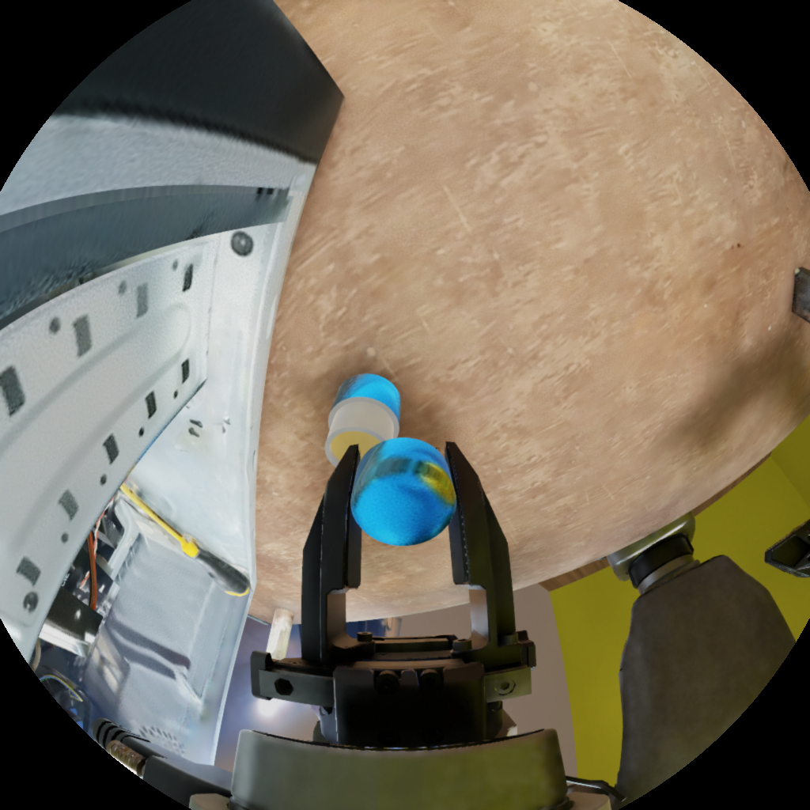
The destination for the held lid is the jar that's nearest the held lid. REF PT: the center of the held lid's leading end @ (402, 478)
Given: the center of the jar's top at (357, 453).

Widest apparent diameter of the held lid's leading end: 93 px
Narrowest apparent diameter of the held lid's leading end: 78 px
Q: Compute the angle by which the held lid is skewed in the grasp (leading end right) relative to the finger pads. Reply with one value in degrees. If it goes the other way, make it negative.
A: 0
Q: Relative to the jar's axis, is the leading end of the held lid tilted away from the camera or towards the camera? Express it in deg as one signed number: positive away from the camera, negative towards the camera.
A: +15
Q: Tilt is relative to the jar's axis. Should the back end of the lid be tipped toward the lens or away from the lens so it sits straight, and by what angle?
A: Away from the lens, 15°
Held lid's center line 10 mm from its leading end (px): (403, 494)
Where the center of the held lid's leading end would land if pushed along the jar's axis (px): (404, 451)
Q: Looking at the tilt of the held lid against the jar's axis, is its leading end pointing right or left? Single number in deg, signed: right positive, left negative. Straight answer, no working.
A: -1
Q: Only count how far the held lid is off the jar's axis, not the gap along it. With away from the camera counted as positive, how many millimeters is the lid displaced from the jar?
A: -4.5 mm
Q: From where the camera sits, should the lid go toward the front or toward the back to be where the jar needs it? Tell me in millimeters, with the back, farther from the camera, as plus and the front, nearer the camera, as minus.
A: +4.5 mm
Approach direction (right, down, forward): [0.03, -0.56, 0.82]
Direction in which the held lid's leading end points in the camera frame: [-0.02, -0.33, 0.94]
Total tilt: 15 degrees
